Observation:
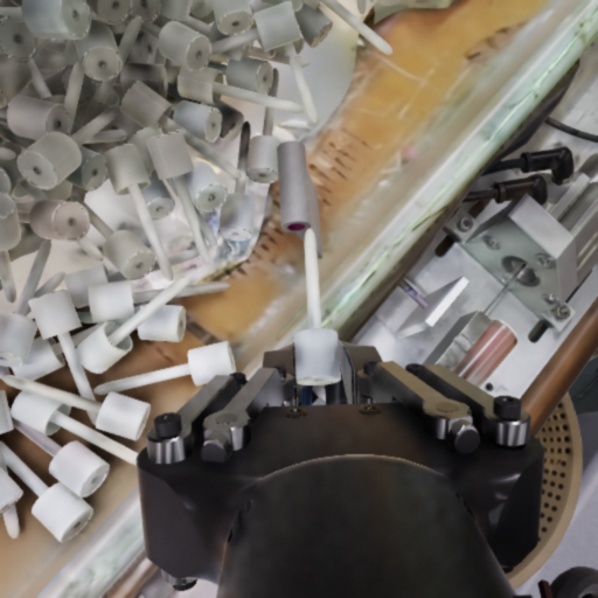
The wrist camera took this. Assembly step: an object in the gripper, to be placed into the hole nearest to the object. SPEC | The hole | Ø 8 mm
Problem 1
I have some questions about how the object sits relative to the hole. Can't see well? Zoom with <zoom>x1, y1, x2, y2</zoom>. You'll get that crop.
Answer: <zoom>250, 170, 370, 290</zoom>
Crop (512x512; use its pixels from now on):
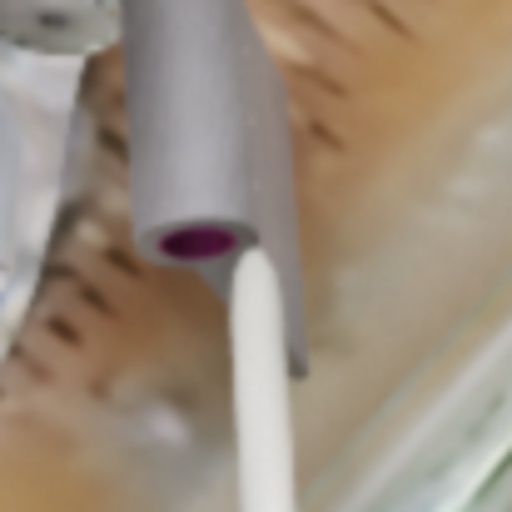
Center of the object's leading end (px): (253, 250)
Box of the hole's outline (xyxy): [162, 229, 231, 257]
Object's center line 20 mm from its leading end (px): (262, 414)
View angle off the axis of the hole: 67°
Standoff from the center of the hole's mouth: 3 mm
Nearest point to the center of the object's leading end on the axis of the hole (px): (198, 265)
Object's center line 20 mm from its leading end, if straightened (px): (265, 419)
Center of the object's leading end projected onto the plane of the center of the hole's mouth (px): (251, 228)
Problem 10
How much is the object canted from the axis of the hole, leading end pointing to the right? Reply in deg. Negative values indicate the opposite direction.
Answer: +1
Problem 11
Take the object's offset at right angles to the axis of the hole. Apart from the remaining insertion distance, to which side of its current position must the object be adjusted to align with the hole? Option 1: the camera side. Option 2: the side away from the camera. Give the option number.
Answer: 2
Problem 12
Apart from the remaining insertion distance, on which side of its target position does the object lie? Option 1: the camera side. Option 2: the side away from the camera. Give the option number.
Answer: 1
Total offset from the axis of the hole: 7 mm
